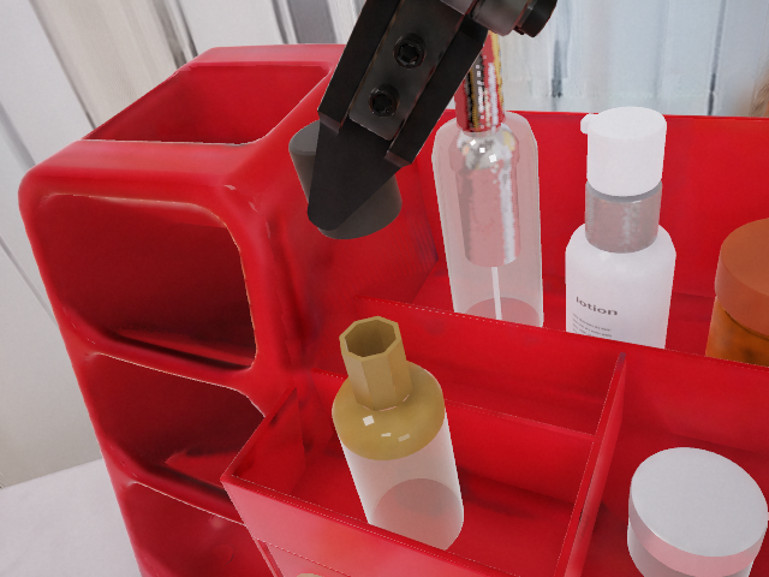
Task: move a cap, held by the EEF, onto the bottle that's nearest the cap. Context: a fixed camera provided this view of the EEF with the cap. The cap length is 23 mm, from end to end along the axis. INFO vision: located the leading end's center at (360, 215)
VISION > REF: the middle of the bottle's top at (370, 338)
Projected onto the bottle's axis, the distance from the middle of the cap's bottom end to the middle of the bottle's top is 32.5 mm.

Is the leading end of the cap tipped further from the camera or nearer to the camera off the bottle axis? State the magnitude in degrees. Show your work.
Leading end at (360, 215)
10 mm back along its center line: (348, 180)
If it were straight, that would be at (351, 180)
The difference has a component of 0.7 px further from the camera
At about 2.0 px/mm, that's 0.7 / 2.0 = 0.4 mm
Its top leans asin(0.4 / 10) = 2° that way, so its leading end points nearer to the camera
Final answer: Nearer, 2 degrees
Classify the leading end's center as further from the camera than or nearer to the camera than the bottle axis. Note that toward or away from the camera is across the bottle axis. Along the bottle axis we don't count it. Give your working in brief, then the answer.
Leading end at (360, 215), bottle at (370, 338)
Gap along the axis ≈ 32.5 mm
Pushed straight on, it lands at (383, 313)
Its miss has a component of 20.5 px further from the camera
Scale that way ≈ 2.4 px/mm
Offset = 20.5 / 2.4 = 8.5 mm
Final answer: Further
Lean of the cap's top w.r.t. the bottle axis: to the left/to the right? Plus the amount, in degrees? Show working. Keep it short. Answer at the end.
Leading end at (360, 215)
10 mm back along its center line: (348, 180)
If it were straight, that would be at (351, 180)
The difference has a component of 2.9 px to the left
At about 4.19 px/mm, that's 2.9 / 4.19 = 0.7 mm
Its top leans asin(0.7 / 10) = 4° that way, so its leading end points to the right
Final answer: Left, 4 degrees
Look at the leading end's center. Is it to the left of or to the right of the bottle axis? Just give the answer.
Right
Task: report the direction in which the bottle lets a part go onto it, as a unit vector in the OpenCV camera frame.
[0.18, 0.77, 0.61]
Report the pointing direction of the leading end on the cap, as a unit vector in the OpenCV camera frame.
[0.25, 0.77, 0.59]
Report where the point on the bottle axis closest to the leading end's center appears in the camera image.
(344, 238)
